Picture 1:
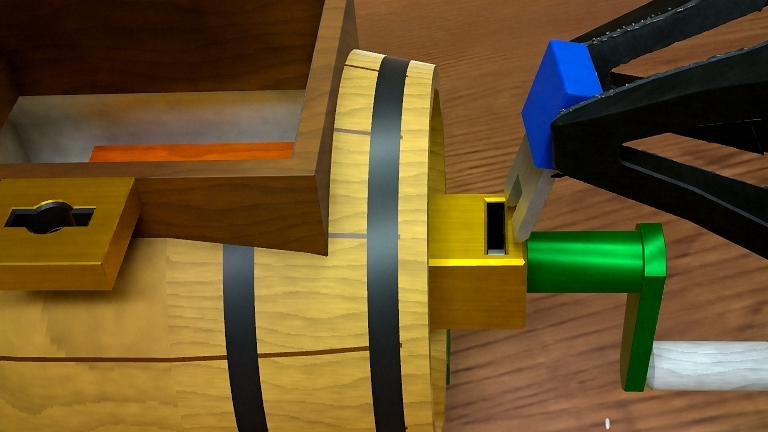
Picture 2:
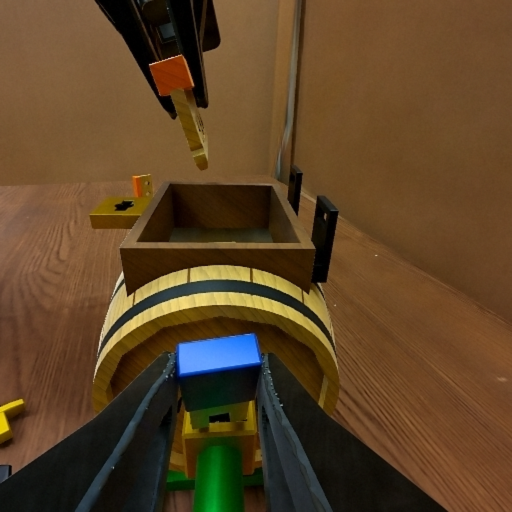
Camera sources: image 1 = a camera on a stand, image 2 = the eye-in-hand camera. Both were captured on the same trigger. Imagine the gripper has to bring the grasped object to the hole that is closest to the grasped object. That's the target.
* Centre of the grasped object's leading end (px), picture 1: (512, 219)
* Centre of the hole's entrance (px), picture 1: (495, 225)
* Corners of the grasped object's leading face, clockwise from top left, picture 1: (502, 194), (512, 195), (523, 244), (512, 243)
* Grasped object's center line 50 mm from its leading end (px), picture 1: (576, 69)
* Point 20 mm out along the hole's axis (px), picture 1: (495, 169)
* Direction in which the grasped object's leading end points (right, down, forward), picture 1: [-0.22, 0.71, 0.67]
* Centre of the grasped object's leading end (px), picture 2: (219, 421)
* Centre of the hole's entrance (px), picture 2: (220, 415)
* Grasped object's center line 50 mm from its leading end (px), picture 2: (219, 354)
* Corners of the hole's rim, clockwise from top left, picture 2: (192, 410), (246, 407), (247, 420), (191, 423)
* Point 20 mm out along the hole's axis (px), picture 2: (219, 378)
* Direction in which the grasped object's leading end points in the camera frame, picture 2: [-0.08, 0.72, 0.69]
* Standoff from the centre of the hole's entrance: 2 mm
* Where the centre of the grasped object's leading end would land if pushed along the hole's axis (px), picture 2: (219, 425)
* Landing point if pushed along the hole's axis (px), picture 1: (512, 225)
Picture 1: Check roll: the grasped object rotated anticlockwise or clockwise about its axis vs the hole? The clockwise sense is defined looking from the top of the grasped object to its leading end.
Anticlockwise
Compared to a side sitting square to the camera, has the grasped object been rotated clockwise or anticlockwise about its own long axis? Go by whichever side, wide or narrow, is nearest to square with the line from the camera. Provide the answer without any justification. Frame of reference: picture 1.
Anticlockwise
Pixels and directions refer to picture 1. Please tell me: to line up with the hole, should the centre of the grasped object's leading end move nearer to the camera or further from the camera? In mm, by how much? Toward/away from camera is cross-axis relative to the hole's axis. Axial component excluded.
0 mm
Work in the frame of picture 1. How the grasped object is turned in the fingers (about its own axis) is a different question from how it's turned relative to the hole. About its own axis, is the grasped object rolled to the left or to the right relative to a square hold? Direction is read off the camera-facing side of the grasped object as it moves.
Right
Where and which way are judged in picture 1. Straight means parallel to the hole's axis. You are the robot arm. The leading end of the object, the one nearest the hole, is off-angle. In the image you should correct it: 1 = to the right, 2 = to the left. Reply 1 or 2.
1
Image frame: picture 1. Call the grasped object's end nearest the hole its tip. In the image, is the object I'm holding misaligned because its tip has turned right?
No
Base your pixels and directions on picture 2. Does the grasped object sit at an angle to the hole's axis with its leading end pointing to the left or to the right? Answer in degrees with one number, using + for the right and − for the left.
0
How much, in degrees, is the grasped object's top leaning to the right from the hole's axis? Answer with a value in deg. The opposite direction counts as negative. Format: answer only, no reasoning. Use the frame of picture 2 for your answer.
0
